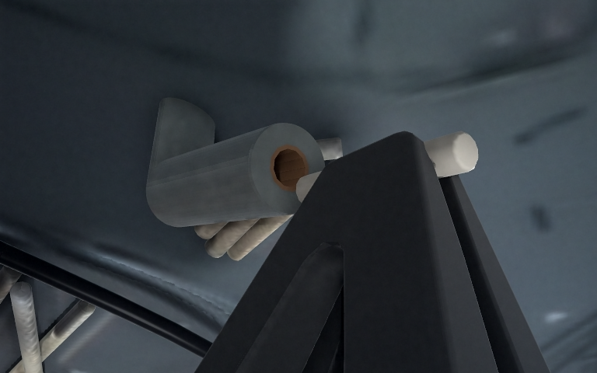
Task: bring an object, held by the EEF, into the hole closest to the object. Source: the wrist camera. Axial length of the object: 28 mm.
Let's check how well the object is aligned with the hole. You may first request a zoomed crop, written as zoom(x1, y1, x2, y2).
zoom(190, 10, 470, 290)
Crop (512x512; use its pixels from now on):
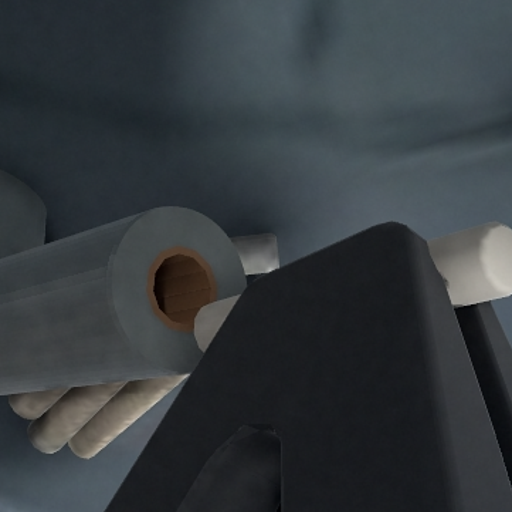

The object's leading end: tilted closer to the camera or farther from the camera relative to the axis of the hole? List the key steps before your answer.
If it were straight, the object would be seen about 37° from end-on
It's seen about 40° from end-on
Its rear end leans 40 - 37 = 3° farther from the camera, so its leading end points closer to the camera
So: closer

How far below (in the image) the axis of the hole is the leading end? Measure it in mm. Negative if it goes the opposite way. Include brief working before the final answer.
Leading end at [212, 332], hole at [182, 289]
Gap along the axis ≈ 2.9 mm
Pushed straight in, it lands at [191, 335]
Its miss has a component of 47.6 px down in the image
Scale that way ≈ 12.41 px/mm
Offset = 47.6 / 12.41 = 3.8 mm
So: 3.8

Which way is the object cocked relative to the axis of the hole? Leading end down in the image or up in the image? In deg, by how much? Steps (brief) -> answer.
Leading end at [212, 332]
20 mm back along its center line: [405, 282]
If it were straight, that would be at [399, 302]
The difference has a component of 18.3 px up in the image
At about 15.49 px/mm, that's 18.3 / 15.49 = 1.2 mm
Its rear end leans asin(1.2 / 20) = 3° that way, so its leading end points down in the image
So: 3° down
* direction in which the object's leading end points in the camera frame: [-0.62, 0.17, 0.77]
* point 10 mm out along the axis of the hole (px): [261, 271]
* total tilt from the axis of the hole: 5°
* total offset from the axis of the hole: 3.8 mm
